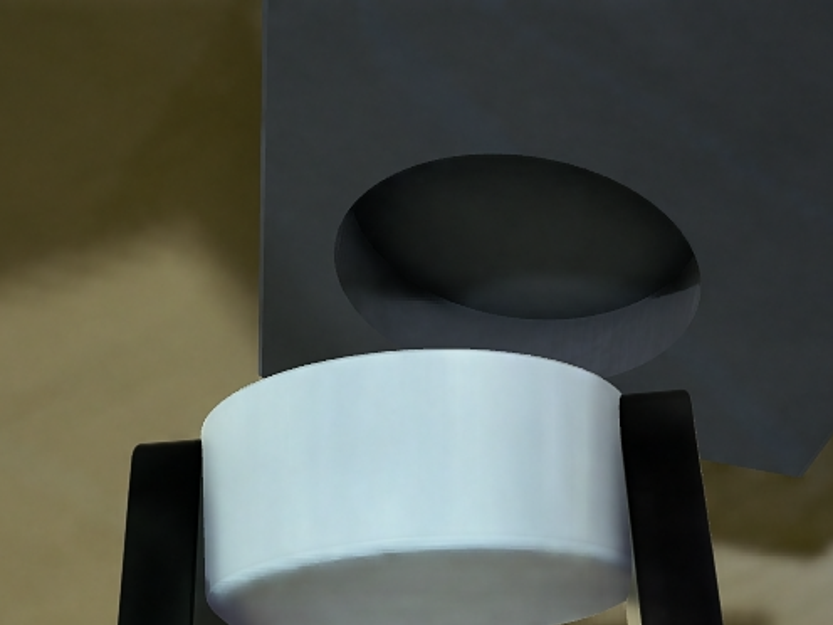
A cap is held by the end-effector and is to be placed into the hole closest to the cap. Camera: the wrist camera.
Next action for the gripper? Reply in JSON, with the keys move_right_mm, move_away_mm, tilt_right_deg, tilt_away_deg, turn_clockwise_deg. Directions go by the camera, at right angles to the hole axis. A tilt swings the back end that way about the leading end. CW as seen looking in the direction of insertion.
{"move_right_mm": 8.4, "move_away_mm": 12.9, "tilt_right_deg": -12, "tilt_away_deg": -11, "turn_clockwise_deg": 0}
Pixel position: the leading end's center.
x=416, y=430
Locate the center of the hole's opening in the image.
x=515, y=282
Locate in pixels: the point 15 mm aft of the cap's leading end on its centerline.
x=425, y=570
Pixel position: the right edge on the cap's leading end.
x=626, y=421
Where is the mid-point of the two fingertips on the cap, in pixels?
x=420, y=450
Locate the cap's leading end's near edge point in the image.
x=433, y=347
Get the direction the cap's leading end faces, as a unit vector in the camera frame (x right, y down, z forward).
[-0.07, -0.95, 0.30]
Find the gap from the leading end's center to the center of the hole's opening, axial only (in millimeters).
31 mm
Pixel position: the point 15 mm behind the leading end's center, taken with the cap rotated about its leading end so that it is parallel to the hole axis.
x=394, y=559
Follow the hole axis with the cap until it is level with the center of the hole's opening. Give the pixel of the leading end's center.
x=456, y=203
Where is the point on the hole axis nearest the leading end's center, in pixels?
x=484, y=500
